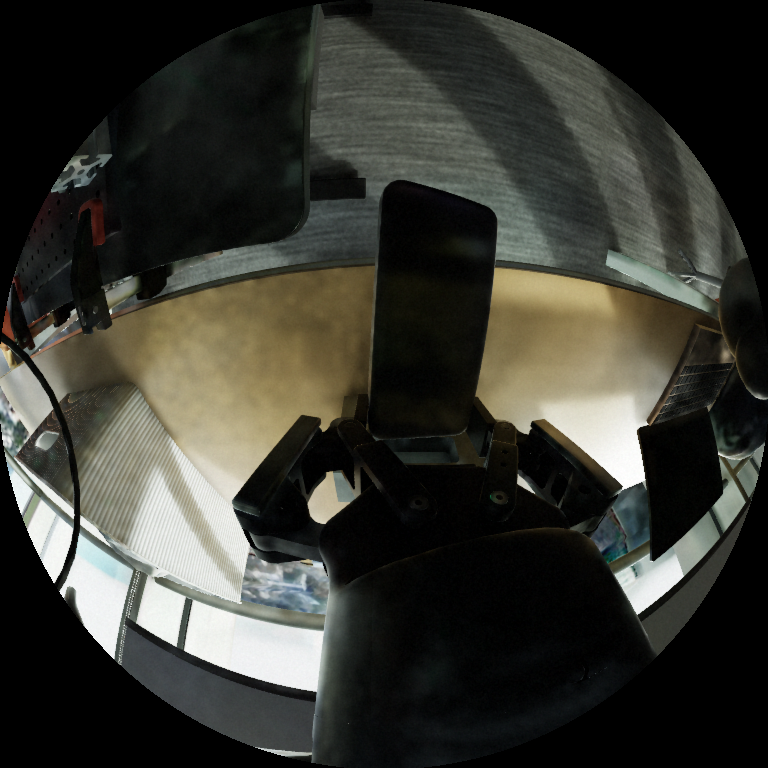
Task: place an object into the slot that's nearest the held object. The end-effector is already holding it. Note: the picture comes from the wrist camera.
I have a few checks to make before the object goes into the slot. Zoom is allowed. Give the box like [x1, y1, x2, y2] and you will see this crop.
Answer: [210, 130, 640, 560]
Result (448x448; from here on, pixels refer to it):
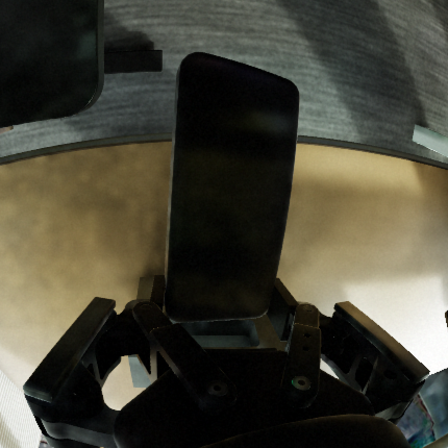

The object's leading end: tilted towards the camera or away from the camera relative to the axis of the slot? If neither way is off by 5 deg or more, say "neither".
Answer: Towards

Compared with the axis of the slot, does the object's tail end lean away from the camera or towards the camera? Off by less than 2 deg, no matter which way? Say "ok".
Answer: Away

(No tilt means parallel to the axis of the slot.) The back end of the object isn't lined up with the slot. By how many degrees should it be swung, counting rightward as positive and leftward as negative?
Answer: +3°

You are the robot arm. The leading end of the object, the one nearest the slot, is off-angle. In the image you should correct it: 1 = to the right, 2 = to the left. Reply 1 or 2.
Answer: 2

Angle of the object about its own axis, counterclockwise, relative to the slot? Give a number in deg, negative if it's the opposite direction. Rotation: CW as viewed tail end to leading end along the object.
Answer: +5

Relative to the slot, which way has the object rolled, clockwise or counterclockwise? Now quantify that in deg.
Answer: 5 deg counterclockwise

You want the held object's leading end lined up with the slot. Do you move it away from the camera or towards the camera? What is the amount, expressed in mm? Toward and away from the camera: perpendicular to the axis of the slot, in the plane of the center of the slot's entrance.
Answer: 0.3 mm away

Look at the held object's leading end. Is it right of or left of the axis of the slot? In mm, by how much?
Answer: 0.9 mm right
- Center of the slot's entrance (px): (209, 332)
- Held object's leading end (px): (214, 313)
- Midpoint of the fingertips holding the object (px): (215, 287)
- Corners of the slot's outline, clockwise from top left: (160, 318), (254, 319), (260, 346), (158, 346)
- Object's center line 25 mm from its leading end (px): (219, 277)
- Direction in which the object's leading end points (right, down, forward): [-0.05, 0.89, 0.44]
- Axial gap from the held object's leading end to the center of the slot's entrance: 20.6 mm
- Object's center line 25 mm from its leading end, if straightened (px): (220, 282)
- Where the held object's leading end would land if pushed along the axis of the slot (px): (210, 333)
